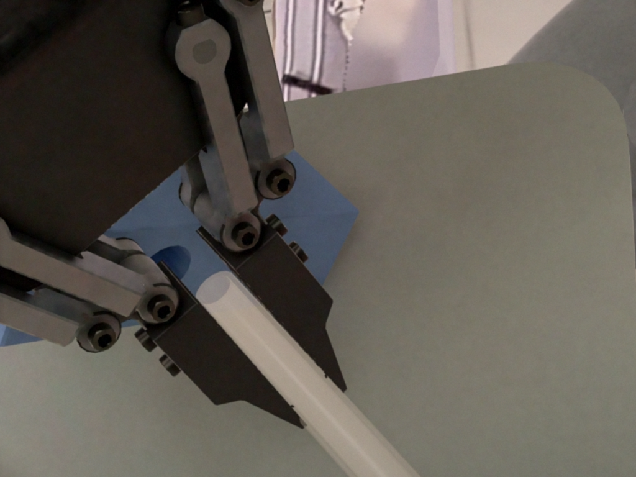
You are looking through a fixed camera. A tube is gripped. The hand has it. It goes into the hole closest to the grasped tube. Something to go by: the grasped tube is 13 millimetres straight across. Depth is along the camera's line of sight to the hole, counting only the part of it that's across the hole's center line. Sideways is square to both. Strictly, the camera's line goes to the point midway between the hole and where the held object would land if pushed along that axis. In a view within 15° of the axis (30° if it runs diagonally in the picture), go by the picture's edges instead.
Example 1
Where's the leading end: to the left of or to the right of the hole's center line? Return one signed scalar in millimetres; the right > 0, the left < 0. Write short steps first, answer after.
Leading end at [215, 289], hole at [164, 270]
Gap along the axis ≈ 15.0 mm
Pushed straight in, it lands at [185, 256]
Its miss has a component of 25.6 px to the right
Scale that way ≈ 3.6 px/mm
Offset = 25.6 / 3.6 = 7.1 mm
Answer: 7.1

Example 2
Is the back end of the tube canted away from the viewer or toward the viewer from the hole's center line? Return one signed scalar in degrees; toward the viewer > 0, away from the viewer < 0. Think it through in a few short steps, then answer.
If it were straight, the tube would be seen about 56° from end-on
It's seen about 55° from end-on
Its back end leans 56 - 55 = 1° toward the viewer, so its leading end points away from the viewer
Answer: 1

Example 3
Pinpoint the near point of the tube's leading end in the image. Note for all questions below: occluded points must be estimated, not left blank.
[206, 279]

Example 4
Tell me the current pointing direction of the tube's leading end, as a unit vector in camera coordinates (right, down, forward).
[-0.60, -0.59, 0.54]

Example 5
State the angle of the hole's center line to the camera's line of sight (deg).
54°

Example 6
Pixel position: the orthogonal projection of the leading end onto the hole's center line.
[193, 304]
